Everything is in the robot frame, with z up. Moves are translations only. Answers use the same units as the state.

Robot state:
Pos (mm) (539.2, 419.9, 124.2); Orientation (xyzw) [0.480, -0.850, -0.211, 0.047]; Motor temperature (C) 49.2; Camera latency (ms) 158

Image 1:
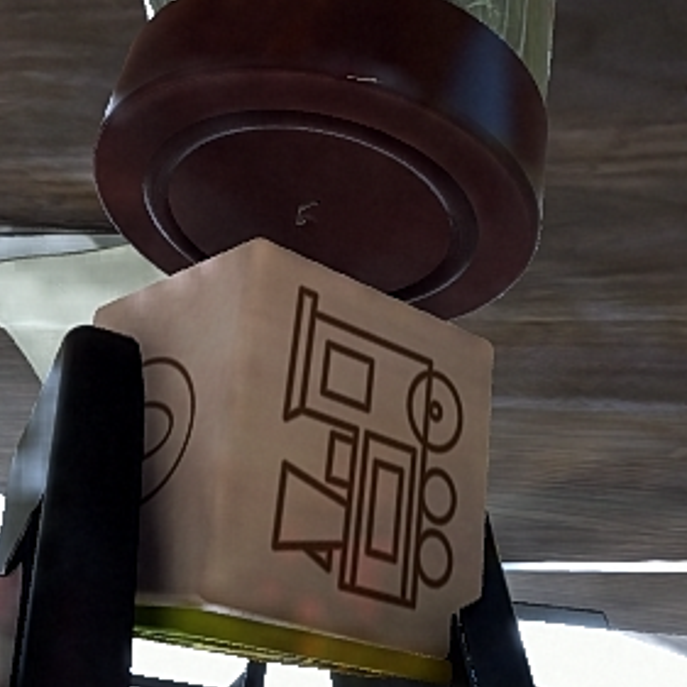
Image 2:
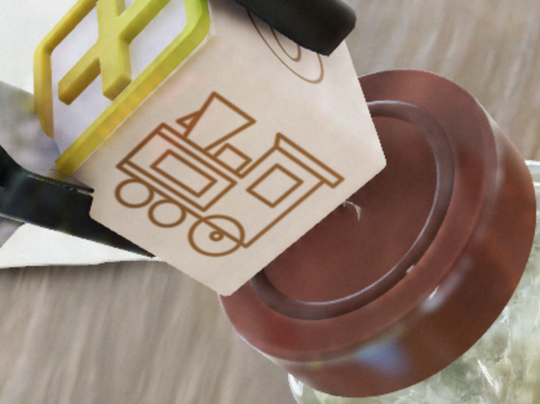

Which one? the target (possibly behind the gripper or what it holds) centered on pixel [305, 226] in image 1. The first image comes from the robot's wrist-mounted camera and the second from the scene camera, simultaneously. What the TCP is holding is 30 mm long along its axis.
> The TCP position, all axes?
(539.2, 419.9, 124.2)
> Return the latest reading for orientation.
[0.480, -0.850, -0.211, 0.047]
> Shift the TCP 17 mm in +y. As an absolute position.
(539.2, 436.9, 124.2)
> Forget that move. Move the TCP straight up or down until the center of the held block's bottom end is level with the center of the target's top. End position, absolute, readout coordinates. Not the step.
(539.2, 419.9, 114.7)
